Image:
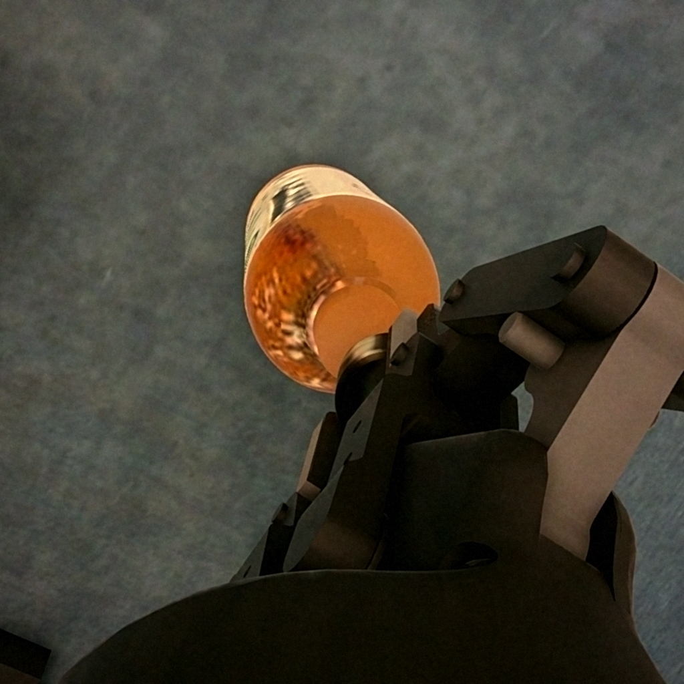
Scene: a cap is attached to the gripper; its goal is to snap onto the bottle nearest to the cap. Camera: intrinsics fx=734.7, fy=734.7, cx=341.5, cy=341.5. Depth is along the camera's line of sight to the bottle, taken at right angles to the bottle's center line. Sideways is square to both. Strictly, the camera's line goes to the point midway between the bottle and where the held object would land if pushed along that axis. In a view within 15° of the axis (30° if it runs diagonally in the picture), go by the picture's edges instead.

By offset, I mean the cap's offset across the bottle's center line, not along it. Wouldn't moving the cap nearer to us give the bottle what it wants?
Yes

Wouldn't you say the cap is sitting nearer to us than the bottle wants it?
No
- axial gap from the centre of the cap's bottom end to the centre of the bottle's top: 2.4 mm

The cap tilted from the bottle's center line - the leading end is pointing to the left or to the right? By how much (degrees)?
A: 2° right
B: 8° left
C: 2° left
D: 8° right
D

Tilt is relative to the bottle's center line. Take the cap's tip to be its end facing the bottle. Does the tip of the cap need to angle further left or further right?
Further left
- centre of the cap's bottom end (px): [391, 382]
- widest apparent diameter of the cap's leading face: 109 px
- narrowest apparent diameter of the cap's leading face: 100 px
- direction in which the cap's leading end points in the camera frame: [0.04, -0.34, 0.94]
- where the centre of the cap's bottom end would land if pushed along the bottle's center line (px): [389, 379]
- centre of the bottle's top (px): [363, 341]
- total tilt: 9°
